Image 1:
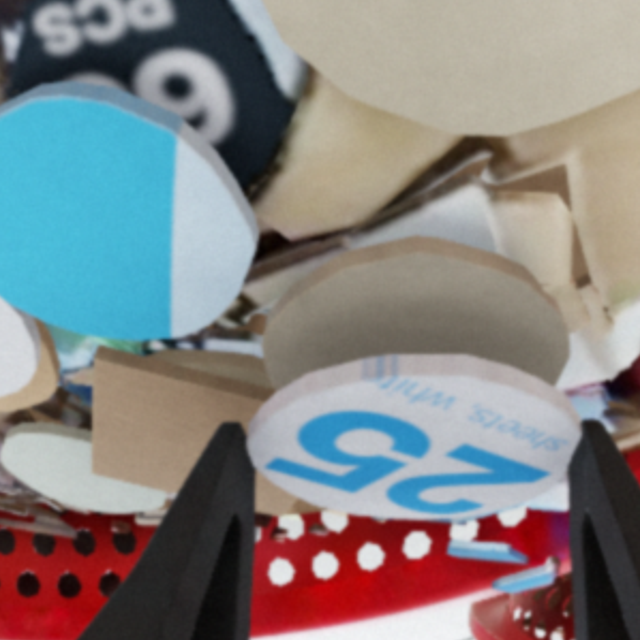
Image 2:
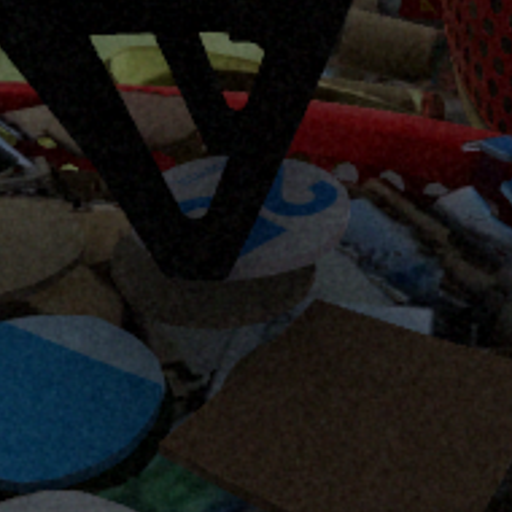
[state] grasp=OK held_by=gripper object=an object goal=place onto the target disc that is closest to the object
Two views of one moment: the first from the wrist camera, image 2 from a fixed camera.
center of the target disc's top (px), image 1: (415, 365)
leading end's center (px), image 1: (414, 444)
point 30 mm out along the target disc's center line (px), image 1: (416, 521)
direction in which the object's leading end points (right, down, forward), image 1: [-0.01, -0.84, 0.54]
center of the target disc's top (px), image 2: (214, 254)
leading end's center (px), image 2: (238, 215)
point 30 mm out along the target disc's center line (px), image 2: (210, 153)
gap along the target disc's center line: 12.6 mm
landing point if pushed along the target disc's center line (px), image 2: (239, 256)
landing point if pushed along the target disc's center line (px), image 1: (413, 385)
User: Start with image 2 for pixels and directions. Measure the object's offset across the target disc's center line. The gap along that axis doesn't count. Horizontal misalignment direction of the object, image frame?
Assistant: right
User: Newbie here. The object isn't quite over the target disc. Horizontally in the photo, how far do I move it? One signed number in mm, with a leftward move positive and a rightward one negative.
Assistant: +6.6 mm
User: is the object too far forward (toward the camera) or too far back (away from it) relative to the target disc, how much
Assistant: too far forward, 1.5 mm
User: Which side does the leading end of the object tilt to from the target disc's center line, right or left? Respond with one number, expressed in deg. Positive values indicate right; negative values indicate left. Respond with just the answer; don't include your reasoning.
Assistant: -1
